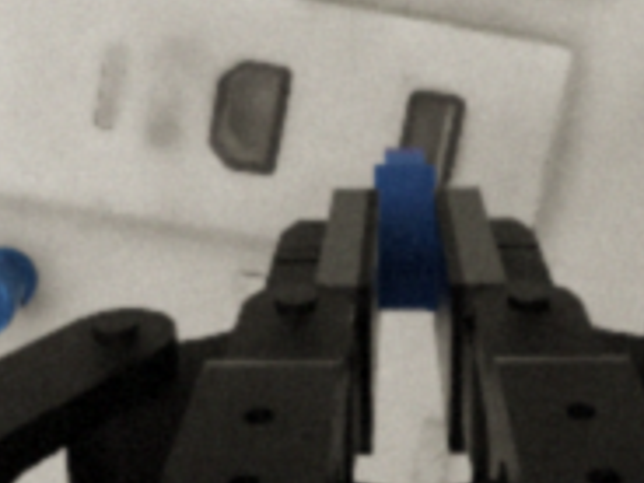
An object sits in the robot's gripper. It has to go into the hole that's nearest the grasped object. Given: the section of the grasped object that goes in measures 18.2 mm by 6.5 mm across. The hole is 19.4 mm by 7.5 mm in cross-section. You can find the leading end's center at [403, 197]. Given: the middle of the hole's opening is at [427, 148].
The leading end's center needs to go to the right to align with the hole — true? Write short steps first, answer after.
Leading end at [403, 197], hole at [427, 148]
Gap along the axis ≈ 40.3 mm
Pushed straight in, it lands at [395, 133]
Its miss has a component of 29.2 px to the left
Scale that way ≈ 4.93 px/mm
Offset = 29.2 / 4.93 = 5.9 mm
Answer: yes

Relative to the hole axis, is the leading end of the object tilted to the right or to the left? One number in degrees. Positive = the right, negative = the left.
+3

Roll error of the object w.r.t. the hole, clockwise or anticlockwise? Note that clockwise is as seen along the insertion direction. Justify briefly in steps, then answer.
Across its leading end, its midline runs from [384, 197] to [423, 197]
Matched to the hole, that would run from [384, 194] to [422, 201]
So it's rolled about 11° anticlockwise
Answer: anticlockwise

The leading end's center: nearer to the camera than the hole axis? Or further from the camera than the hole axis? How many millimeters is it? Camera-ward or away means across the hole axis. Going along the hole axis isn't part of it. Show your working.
Leading end at [403, 197], hole at [427, 148]
Gap along the axis ≈ 40.3 mm
Pushed straight in, it lands at [395, 133]
Its miss has a component of 20.2 px nearer to the camera
Scale that way ≈ 4.75 px/mm
Offset = 20.2 / 4.75 = 4.3 mm
Answer: nearer, 4.3 mm

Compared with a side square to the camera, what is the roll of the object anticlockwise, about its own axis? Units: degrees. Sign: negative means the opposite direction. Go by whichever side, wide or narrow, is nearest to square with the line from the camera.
-2

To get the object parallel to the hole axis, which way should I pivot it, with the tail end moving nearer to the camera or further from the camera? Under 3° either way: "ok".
nearer

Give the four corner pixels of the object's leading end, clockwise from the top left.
[384, 147], [424, 147], [422, 246], [384, 246]

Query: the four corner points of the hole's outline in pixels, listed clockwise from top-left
[419, 99], [455, 106], [436, 196], [400, 190]

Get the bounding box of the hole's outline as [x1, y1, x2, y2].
[400, 99, 455, 196]

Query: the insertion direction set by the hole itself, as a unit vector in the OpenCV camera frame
[-0.06, -0.18, 0.98]
